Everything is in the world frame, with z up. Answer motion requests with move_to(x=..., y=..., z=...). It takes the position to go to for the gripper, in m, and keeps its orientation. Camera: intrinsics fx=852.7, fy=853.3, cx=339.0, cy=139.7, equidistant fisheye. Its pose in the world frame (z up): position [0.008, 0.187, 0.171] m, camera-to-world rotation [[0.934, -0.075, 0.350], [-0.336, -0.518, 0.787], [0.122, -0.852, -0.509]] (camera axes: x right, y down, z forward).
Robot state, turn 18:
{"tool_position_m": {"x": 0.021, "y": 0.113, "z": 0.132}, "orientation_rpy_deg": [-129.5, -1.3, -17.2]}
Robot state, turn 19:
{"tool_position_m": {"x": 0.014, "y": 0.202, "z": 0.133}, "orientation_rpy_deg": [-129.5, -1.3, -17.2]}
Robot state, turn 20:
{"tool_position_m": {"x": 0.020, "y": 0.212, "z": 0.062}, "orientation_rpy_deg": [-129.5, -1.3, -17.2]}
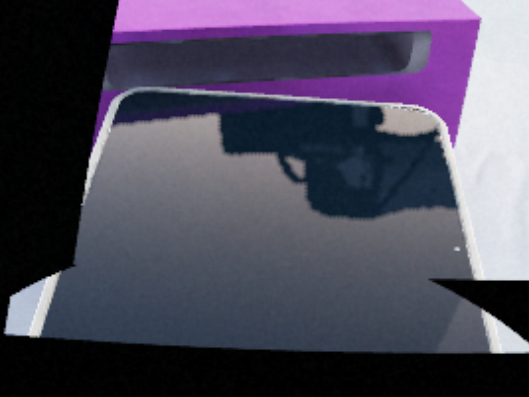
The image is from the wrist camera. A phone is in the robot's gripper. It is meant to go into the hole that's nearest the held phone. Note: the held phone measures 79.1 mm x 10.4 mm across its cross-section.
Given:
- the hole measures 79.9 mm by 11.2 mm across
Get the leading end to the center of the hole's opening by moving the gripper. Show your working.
Now at {"x": 0.020, "y": 0.212, "z": 0.062}
Move by {"x": -0.001, "y": 0.013, "z": 0.008}
x: 0.020 - 0.001 = 0.019
y: 0.212 + 0.013 = 0.225
z: 0.062 + 0.008 = 0.070
Answer: move_to(x=0.019, y=0.225, z=0.070)
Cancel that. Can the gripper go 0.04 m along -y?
move_to(x=0.020, y=0.172, z=0.062)
